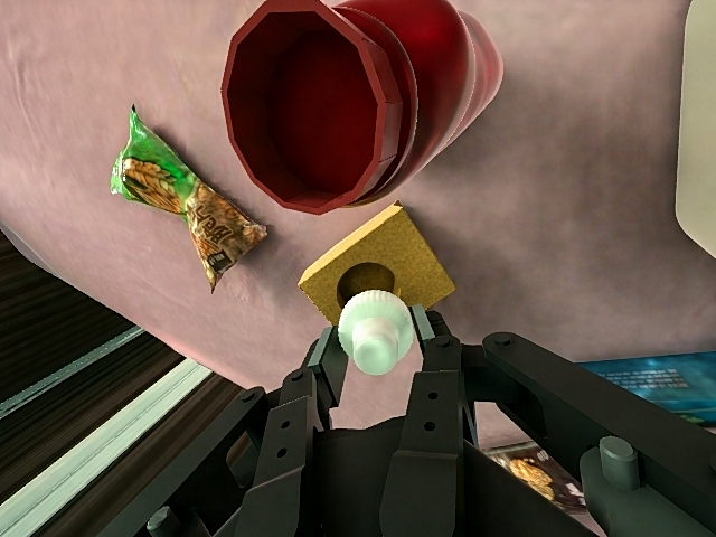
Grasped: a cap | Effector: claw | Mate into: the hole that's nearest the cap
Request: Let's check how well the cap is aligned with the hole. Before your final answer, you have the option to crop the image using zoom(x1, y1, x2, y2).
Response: zoom(300, 210, 460, 370)
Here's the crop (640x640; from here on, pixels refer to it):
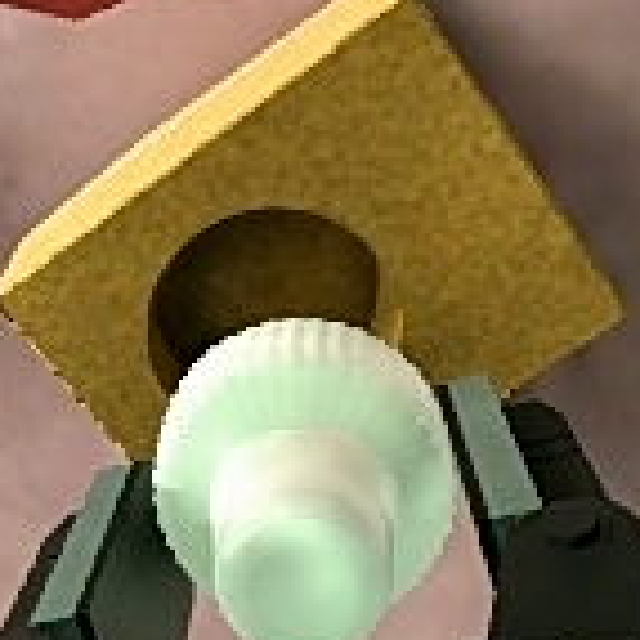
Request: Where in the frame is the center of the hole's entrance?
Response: (274, 331)
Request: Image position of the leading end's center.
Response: (303, 449)
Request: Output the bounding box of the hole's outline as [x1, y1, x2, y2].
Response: [145, 207, 400, 448]
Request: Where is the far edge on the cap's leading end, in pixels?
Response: (331, 573)
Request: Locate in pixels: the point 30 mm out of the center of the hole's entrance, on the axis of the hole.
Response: (292, 410)
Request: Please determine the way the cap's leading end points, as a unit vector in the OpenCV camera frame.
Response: [0.07, -0.26, 0.96]
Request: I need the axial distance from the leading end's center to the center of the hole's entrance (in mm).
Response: 26
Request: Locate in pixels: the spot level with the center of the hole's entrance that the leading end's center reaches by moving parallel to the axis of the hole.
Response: (286, 375)
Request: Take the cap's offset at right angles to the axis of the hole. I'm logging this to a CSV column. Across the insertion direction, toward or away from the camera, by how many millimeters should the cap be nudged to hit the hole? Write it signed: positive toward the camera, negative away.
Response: 8
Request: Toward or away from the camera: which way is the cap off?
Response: Away from the camera
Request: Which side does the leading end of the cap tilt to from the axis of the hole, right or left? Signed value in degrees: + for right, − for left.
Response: 6
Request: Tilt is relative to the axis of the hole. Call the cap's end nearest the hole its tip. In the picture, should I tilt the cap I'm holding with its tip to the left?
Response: Yes
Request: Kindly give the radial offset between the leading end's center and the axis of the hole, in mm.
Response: 8
